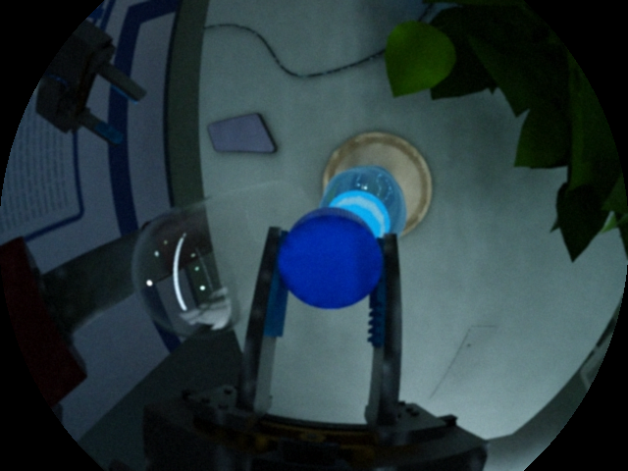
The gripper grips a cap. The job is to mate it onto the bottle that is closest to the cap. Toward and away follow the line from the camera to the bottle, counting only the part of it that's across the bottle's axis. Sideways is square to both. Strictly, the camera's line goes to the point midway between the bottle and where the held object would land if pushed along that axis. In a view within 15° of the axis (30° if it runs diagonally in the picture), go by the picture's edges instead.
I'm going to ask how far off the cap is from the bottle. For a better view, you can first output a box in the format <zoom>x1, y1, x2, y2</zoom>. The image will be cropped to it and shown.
<zoom>270, 170, 430, 330</zoom>
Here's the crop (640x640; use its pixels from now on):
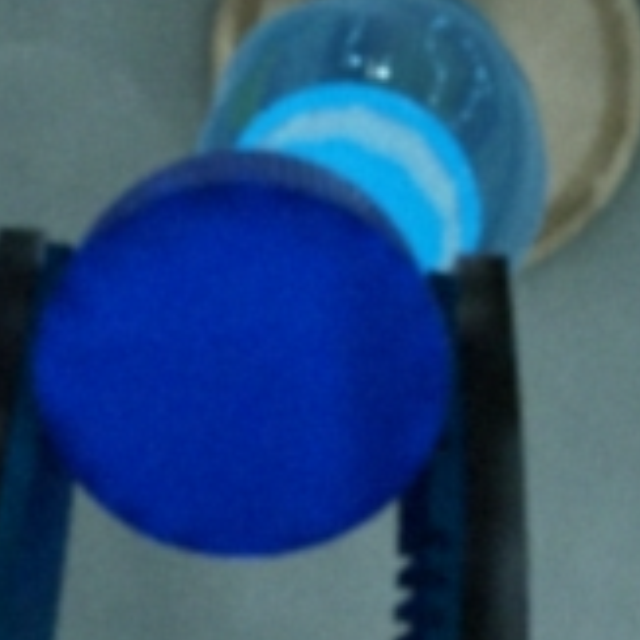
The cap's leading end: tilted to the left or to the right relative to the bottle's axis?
left
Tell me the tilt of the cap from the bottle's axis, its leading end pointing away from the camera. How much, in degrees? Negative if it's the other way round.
7
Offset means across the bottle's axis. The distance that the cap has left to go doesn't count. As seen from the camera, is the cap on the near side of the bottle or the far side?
far
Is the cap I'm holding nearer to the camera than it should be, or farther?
It's farther than it should be.
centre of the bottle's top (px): x=327, y=255
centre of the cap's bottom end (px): x=246, y=318
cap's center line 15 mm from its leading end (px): x=242, y=373
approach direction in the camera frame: [0.32, -0.32, 0.89]
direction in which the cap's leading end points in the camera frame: [0.10, -0.31, 0.94]
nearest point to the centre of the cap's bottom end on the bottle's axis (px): x=298, y=312
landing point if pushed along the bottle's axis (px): x=283, y=260
